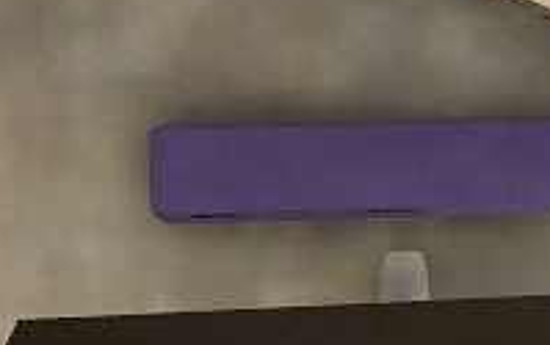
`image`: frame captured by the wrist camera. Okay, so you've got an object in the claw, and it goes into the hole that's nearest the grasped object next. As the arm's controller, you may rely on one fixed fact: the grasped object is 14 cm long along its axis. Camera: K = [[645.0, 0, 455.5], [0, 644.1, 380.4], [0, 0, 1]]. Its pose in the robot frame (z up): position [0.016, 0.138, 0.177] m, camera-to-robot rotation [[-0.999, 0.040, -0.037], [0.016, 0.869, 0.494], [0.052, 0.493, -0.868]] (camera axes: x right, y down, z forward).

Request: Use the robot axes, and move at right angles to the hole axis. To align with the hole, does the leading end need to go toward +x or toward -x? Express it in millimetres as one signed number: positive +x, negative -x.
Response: 2.2
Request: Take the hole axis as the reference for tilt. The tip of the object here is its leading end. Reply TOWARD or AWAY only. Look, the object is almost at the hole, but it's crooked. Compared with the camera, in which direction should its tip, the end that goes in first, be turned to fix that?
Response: AWAY
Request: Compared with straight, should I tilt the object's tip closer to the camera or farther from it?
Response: Farther from the camera.
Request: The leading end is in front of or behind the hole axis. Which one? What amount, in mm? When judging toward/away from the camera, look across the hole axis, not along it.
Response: Can't tell exactly from this view: probably between 9.0 mm in front and 1.0 mm behind. I'd look again from closer, or from another side.
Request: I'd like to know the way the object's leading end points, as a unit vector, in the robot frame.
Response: [-0.02, -0.96, -0.29]
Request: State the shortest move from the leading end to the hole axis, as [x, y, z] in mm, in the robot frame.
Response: [2.2, 1.7, -2.7]
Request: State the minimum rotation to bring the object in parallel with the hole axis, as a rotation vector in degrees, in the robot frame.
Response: [15, -1, 1]
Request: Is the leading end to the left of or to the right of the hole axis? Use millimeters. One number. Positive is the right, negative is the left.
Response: 2.0
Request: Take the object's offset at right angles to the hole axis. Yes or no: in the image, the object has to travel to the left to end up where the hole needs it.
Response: Yes
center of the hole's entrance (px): [393, 211]
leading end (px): [403, 251]
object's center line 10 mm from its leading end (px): [404, 293]
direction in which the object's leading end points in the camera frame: [-0.01, -0.97, -0.22]
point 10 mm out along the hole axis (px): [395, 251]
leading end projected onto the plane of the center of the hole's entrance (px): [401, 206]
